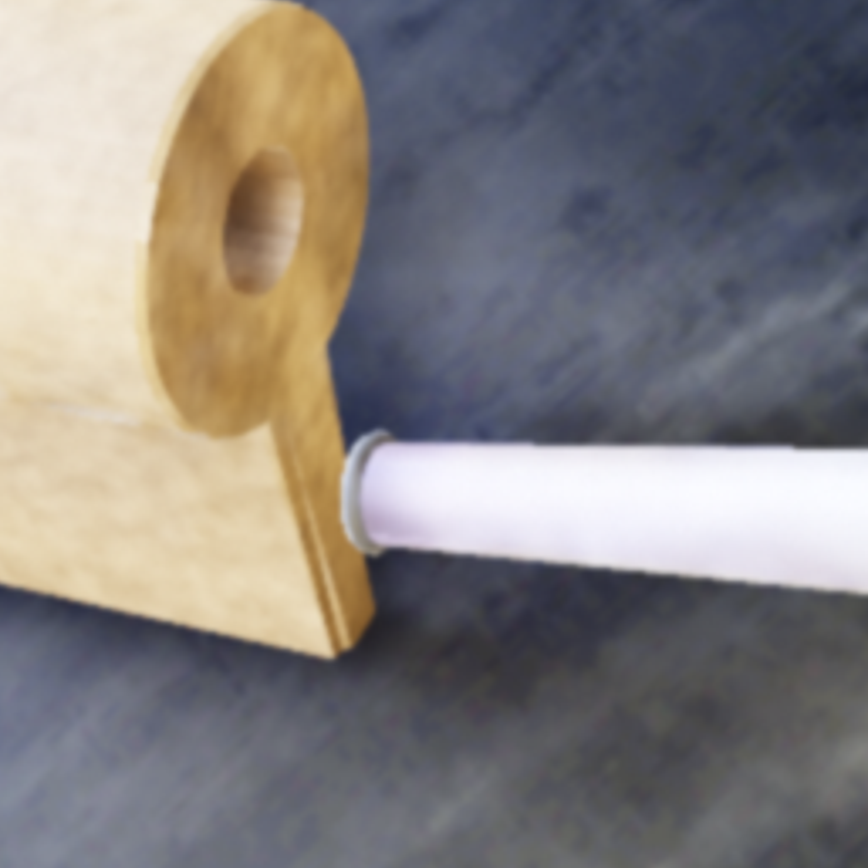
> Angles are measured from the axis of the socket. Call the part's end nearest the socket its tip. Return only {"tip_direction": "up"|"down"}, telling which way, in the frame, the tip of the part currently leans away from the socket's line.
{"tip_direction": "down"}

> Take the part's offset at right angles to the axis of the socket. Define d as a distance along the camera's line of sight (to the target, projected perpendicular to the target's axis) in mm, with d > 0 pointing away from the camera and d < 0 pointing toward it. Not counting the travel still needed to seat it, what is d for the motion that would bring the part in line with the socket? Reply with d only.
1.6

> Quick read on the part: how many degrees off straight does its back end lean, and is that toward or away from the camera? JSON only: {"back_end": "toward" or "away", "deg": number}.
{"back_end": "toward", "deg": 1.6}

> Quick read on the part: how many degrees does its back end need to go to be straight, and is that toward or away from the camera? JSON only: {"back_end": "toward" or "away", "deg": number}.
{"back_end": "away", "deg": 1.6}

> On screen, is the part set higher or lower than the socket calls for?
lower

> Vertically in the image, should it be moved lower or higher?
Higher

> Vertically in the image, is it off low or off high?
Low
